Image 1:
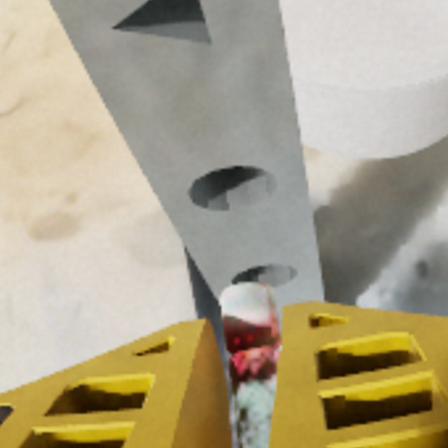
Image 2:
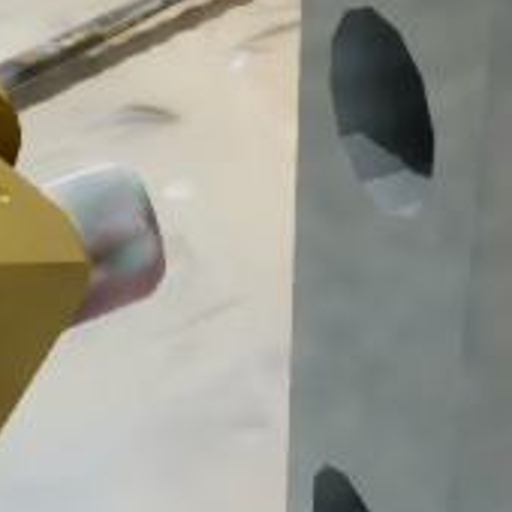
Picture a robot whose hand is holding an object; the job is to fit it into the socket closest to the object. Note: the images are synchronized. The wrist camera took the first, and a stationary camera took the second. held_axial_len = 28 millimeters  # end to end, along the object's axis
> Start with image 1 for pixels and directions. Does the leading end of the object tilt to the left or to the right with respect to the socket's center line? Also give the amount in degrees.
0 degrees

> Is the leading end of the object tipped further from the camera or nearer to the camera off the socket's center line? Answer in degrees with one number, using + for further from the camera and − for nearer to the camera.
-5

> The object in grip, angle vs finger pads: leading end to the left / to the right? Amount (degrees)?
0 degrees

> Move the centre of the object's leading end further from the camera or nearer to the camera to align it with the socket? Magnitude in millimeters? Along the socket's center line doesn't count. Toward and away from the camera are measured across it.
nearer, 4 mm

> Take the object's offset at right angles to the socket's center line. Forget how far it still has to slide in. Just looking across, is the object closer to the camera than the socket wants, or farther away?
farther away
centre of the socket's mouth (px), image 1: (232, 189)
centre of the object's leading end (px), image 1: (246, 288)
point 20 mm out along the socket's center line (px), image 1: (249, 307)
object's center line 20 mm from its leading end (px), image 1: (263, 416)
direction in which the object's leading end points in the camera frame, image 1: [-0.12, -0.85, 0.52]
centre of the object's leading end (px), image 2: (146, 222)
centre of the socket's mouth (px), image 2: (378, 110)
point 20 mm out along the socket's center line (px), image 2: (69, 196)
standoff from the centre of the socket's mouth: 15 mm
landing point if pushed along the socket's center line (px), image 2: (372, 155)
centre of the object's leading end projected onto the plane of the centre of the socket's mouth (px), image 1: (233, 200)
